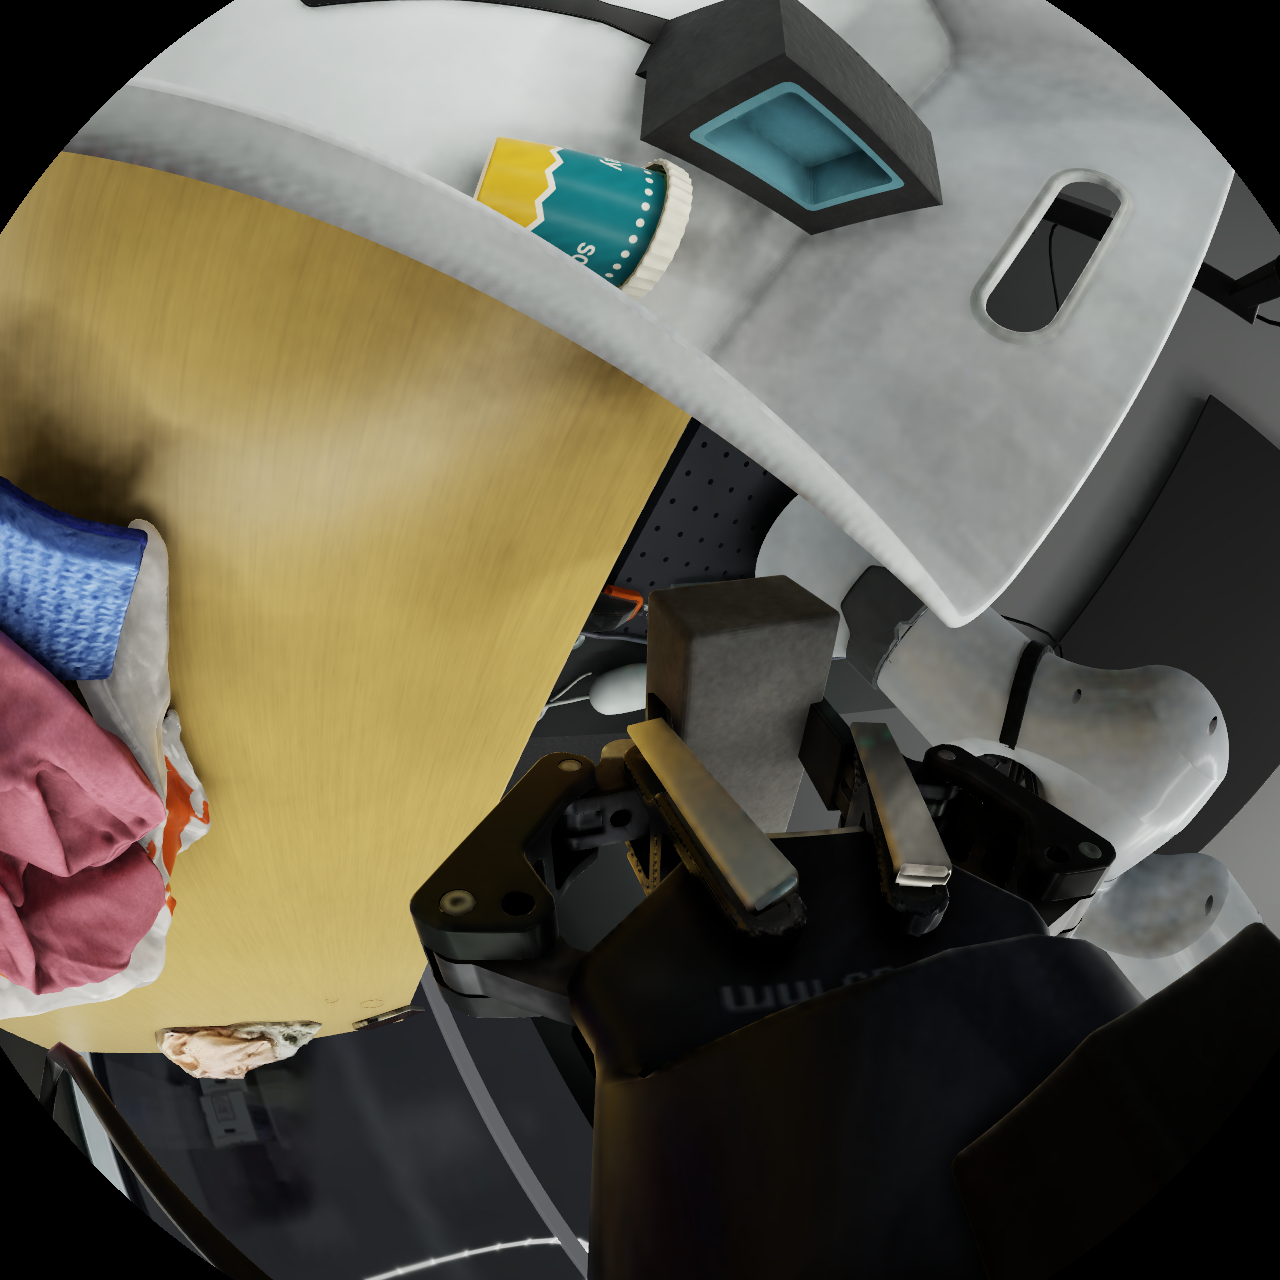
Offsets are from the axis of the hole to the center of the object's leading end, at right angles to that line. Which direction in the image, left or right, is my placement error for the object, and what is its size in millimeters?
Left, 12 mm
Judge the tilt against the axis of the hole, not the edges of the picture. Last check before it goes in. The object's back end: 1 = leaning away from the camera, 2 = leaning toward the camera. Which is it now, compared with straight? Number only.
1
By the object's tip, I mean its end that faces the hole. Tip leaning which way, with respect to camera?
Toward the camera.
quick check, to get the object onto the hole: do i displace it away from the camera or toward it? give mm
toward the camera, 6 mm
